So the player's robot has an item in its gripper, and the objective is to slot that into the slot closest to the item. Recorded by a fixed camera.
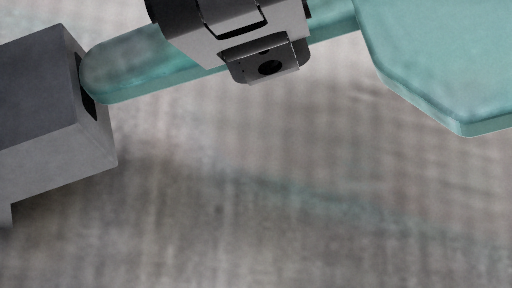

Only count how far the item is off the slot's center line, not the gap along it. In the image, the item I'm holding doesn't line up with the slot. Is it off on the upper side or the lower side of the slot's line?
upper
